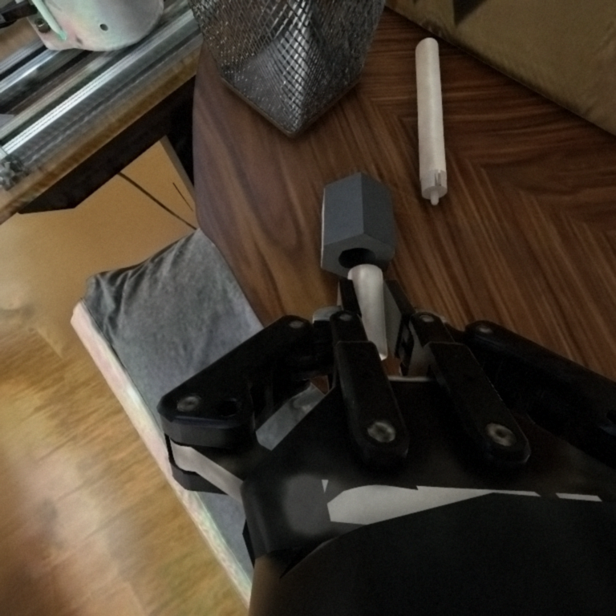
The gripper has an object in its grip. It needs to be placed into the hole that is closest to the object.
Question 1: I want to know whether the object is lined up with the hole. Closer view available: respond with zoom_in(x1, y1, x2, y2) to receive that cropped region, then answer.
zoom_in(290, 250, 440, 400)
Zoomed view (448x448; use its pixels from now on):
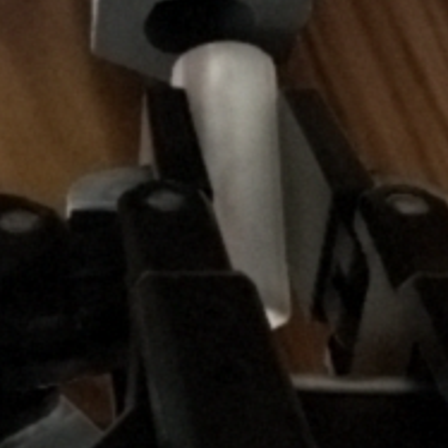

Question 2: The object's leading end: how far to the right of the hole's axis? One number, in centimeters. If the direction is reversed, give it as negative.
0.3

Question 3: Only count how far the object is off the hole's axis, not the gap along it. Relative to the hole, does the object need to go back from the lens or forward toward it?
Forward toward the lens, 9 mm.

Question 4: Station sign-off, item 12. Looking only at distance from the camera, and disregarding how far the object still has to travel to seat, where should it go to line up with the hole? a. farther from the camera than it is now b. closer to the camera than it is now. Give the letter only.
b

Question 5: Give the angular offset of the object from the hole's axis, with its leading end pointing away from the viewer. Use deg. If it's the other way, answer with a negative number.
-4

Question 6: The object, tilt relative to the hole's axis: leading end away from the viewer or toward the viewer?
toward

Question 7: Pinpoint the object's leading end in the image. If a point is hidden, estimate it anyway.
[221, 63]

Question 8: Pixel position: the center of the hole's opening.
[198, 26]

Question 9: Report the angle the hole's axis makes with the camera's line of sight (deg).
55°

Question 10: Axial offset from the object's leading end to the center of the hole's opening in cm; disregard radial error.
0.2 cm

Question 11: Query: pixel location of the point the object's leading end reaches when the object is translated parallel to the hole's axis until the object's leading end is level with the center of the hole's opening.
[220, 53]

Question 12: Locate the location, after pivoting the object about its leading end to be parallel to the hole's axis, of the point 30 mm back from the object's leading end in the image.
[228, 221]
